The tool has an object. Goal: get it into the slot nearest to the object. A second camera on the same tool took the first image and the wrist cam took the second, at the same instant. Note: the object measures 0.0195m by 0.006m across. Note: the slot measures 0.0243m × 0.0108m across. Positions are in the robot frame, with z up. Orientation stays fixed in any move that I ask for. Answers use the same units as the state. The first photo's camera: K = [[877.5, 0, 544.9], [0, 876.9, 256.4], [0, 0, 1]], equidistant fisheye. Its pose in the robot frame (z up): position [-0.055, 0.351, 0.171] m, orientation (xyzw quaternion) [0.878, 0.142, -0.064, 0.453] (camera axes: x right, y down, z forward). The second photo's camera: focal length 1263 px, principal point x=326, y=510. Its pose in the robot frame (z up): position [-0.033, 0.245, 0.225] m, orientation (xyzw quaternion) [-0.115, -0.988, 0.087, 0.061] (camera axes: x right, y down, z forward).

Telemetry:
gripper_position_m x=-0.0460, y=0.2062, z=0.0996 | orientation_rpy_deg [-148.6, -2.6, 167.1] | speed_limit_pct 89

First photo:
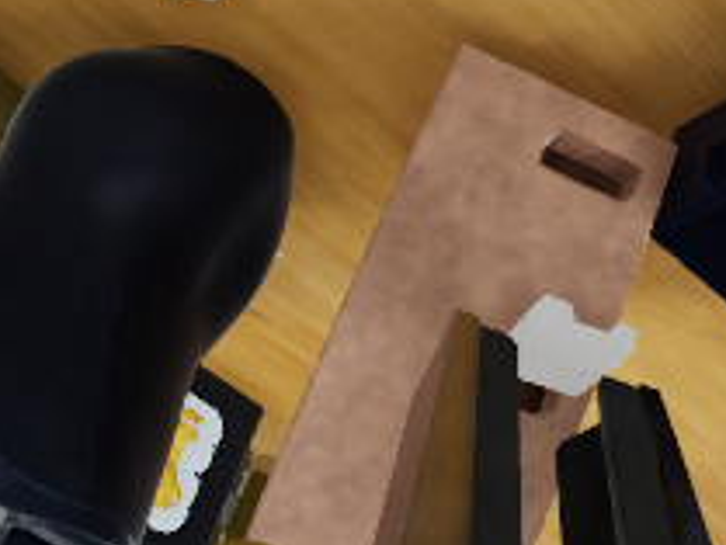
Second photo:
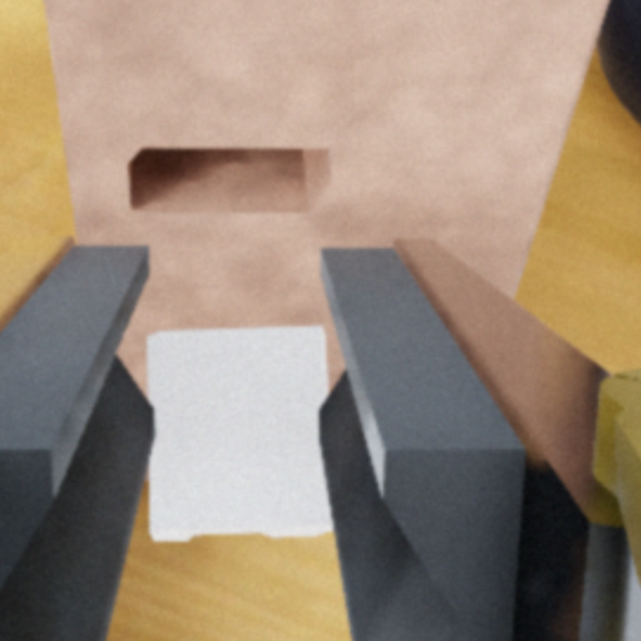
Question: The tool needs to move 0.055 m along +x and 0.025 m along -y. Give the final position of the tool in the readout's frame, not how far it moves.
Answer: x=0.0090, y=0.1812, z=0.0996
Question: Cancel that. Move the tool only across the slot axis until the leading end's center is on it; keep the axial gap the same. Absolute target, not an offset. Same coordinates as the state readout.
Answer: x=-0.0462, y=0.2062, z=0.0998
